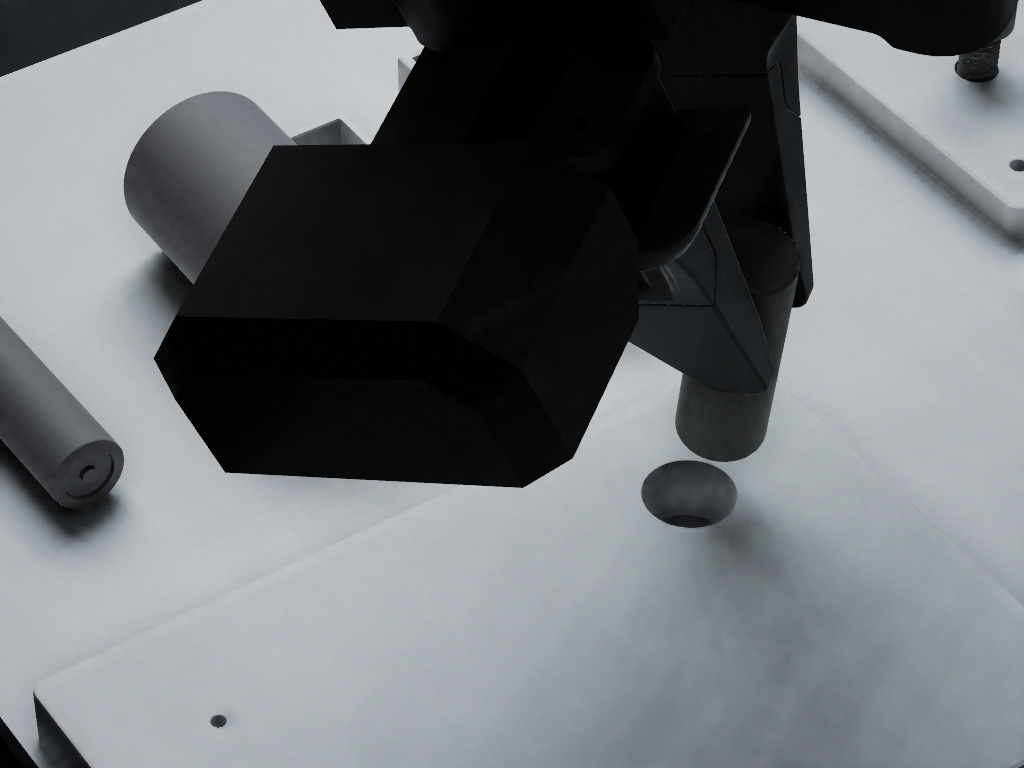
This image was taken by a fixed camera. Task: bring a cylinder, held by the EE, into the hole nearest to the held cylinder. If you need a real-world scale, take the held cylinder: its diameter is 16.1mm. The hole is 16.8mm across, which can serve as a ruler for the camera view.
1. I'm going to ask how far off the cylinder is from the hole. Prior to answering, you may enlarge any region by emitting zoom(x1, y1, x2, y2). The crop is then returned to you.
zoom(550, 130, 1010, 590)
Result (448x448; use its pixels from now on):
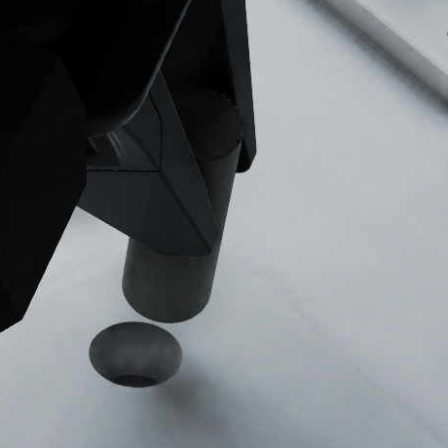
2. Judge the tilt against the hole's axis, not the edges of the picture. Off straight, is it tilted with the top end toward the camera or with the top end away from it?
Top toward
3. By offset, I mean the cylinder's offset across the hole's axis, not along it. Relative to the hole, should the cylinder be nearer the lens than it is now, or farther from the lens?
Nearer
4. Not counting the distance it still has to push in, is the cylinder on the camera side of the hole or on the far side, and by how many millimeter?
On the far side, 5 mm.
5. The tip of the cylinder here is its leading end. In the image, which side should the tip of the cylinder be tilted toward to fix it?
Right
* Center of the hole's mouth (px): (135, 353)
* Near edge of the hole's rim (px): (133, 386)
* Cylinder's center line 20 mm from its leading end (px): (178, 223)
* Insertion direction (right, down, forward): [-0.01, 0.74, 0.68]
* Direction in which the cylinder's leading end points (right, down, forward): [-0.05, 0.57, 0.82]
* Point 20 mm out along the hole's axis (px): (140, 273)
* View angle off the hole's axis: 45.7 deg
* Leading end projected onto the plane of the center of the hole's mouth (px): (162, 336)
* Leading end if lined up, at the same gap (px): (138, 305)
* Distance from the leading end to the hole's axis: 7 mm
